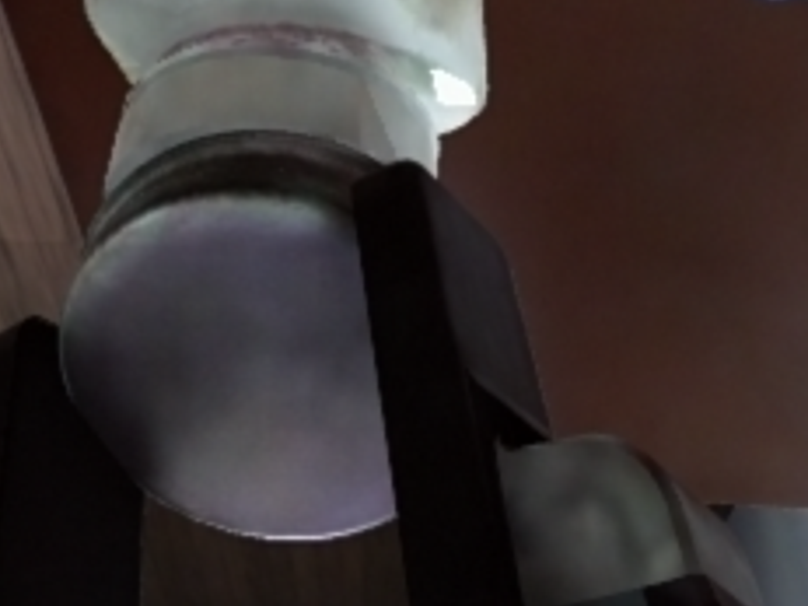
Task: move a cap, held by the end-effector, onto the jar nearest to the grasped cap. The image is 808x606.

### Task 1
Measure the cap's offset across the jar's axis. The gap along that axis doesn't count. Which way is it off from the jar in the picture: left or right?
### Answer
Right
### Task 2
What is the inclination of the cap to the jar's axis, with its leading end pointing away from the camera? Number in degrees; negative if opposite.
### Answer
+21
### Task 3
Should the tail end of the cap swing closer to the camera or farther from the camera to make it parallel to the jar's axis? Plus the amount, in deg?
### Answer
Farther, 21°
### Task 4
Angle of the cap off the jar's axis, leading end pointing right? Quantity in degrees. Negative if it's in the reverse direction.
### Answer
+6
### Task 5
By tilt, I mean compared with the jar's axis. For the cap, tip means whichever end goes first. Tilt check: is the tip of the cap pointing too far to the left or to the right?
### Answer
right
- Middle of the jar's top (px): (268, 224)
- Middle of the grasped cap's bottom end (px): (278, 304)
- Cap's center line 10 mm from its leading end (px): (261, 375)
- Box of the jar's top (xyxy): [103, 122, 436, 308]
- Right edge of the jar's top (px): (436, 244)
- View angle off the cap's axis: 42°
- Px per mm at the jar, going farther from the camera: 4.7
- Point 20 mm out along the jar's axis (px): (247, 404)
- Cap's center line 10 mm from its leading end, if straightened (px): (268, 399)
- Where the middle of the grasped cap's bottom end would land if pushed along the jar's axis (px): (286, 227)
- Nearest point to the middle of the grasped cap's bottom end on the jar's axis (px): (259, 301)
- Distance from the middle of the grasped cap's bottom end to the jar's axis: 2.1 mm
